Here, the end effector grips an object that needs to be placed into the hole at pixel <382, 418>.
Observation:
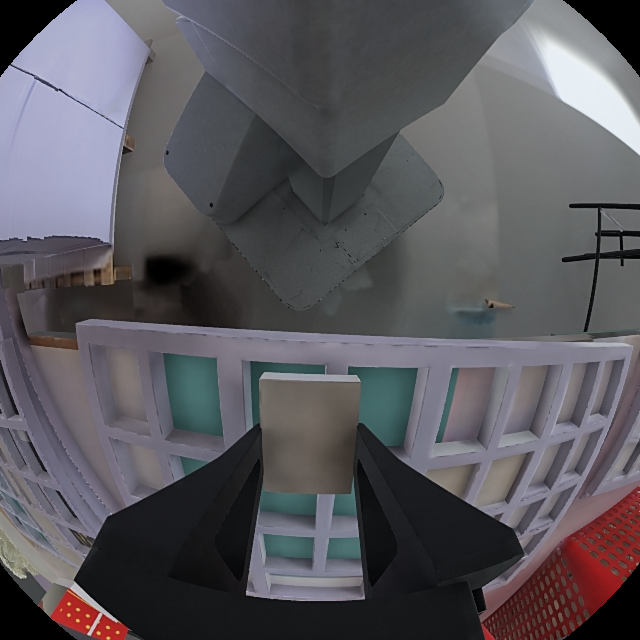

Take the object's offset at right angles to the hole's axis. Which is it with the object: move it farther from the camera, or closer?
Move it farther from the camera, 13.6 mm.

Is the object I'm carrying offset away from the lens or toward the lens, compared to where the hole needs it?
It's offset toward the lens.

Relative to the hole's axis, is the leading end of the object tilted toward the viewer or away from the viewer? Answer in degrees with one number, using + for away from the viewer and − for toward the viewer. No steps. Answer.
5.8

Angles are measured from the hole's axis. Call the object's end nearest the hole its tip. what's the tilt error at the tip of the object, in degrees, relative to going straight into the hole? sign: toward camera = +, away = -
-5.8°
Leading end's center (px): [309, 432]
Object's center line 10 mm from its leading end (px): [308, 444]
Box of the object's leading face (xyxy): [263, 371, 357, 481]
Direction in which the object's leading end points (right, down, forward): [-0.01, -0.07, 1.00]
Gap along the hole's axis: 2.19 cm
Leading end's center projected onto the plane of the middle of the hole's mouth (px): [310, 408]
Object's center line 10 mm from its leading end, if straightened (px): [308, 446]
